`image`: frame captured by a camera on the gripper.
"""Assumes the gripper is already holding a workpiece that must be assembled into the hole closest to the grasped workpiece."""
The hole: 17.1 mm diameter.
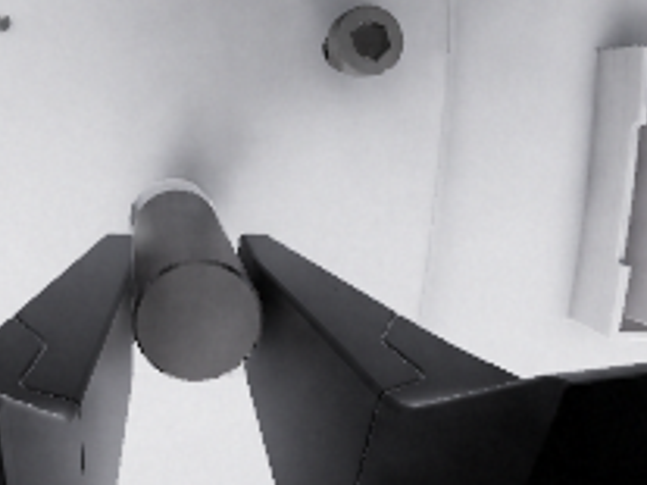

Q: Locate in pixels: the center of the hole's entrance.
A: [172, 221]

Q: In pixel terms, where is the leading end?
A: [176, 231]

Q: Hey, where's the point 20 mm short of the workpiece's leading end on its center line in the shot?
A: [183, 259]

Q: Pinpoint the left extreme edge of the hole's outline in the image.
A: [129, 221]

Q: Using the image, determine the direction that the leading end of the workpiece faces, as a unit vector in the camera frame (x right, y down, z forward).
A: [-0.04, -0.18, 0.98]

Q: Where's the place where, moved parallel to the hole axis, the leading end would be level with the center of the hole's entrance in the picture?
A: [174, 223]

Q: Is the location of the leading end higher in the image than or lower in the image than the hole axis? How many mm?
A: 0 mm

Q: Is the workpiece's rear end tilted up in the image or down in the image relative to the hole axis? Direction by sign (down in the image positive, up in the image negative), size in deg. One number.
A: +4

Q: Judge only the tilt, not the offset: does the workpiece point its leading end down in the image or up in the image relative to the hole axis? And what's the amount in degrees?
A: 4° up
